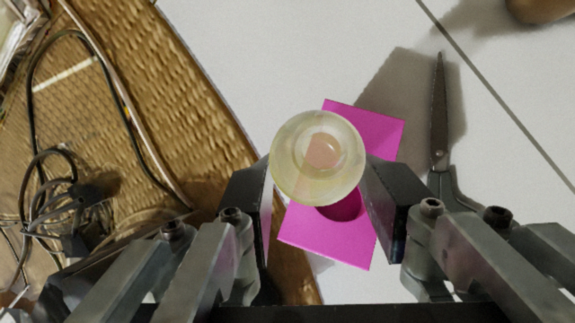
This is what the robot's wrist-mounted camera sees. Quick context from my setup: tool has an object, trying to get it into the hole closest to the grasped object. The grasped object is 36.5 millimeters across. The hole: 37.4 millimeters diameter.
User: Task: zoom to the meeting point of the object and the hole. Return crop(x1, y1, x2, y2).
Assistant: crop(150, 0, 460, 310)
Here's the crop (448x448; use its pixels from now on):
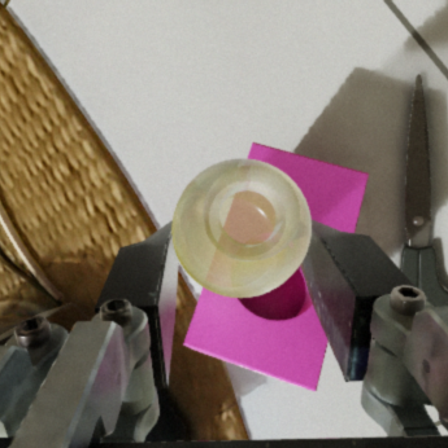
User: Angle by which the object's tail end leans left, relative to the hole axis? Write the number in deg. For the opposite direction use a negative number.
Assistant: -1
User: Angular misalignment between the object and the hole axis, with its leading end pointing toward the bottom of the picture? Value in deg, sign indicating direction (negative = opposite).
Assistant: -13
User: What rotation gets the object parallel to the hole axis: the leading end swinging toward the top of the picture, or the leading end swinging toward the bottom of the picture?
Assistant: down
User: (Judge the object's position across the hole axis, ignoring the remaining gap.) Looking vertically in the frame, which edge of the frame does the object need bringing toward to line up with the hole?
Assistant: The bottom edge
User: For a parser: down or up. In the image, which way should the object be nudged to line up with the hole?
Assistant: down
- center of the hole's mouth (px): [275, 274]
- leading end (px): [230, 242]
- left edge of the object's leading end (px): [189, 243]
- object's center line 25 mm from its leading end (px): [233, 238]
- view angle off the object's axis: 4°
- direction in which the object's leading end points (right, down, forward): [0.04, 0.08, 1.00]
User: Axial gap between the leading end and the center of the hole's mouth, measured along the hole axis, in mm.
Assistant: Hard to tell when looking along the axis: probably 2 to 20 mm. A side view would help.
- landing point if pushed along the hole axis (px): [230, 246]
